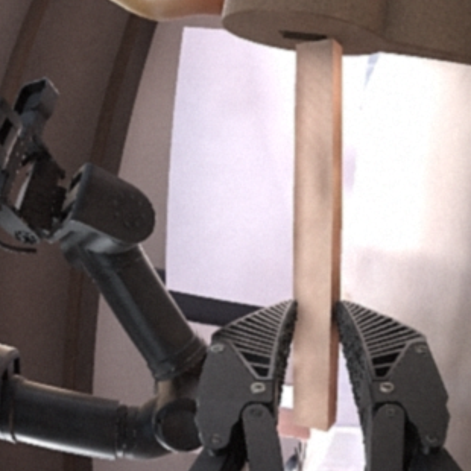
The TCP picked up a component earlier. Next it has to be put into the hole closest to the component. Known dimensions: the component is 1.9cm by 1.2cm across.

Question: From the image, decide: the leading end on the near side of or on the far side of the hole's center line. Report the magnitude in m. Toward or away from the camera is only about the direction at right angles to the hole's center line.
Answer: Hard to tell from this view: probably between 0.0020 m to the near side and 0.0110 m to the far side. A closer look or another angle would help.
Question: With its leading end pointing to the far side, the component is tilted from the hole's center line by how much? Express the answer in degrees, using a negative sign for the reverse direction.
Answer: +9
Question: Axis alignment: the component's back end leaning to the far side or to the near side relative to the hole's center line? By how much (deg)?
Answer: near side, 9°
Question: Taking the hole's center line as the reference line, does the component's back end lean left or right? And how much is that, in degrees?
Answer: right, 7°
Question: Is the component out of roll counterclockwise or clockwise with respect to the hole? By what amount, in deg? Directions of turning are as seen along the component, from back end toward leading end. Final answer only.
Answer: counterclockwise, 19°
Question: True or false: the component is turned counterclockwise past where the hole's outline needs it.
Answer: True
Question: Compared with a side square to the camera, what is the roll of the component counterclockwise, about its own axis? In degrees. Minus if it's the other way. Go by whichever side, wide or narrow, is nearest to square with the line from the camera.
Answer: +24
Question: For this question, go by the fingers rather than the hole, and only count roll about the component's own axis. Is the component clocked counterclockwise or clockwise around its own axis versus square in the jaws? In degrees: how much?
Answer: counterclockwise, 26°
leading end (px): (319, 45)
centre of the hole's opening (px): (303, 36)
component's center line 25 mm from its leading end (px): (319, 95)
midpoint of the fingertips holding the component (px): (316, 310)
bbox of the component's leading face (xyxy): [296, 38, 342, 52]
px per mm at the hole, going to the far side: 0.5
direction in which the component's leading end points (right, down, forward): [0.01, -1.00, 0.02]
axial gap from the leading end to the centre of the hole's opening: 0.0030 m
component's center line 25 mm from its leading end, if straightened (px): (312, 95)
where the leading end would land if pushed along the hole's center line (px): (320, 39)
